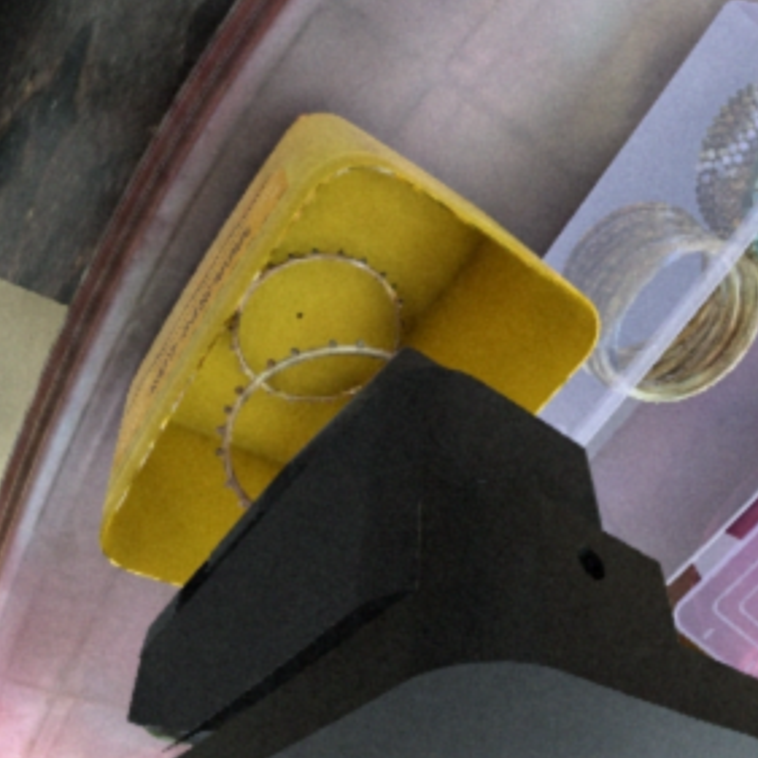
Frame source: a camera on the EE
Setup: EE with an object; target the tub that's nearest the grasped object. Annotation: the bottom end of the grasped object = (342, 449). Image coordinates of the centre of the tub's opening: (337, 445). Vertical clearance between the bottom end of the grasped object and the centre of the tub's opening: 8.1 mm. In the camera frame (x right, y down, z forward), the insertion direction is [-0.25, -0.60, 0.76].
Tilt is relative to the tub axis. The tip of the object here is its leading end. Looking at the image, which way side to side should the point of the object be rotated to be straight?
Left
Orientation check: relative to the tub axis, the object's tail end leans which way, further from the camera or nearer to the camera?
Nearer
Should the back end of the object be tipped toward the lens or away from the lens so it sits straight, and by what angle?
Away from the lens, 5°
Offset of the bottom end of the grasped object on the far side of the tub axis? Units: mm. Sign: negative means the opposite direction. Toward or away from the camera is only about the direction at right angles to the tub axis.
-5.5
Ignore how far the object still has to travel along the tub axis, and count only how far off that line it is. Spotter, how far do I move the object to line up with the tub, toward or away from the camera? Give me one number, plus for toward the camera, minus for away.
-5.5 mm
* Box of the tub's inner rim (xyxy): [90, 141, 610, 623]
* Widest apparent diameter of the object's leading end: 250 px
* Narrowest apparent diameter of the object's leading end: 202 px
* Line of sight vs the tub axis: 41 deg
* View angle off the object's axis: 37 deg
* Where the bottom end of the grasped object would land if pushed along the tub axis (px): (336, 427)
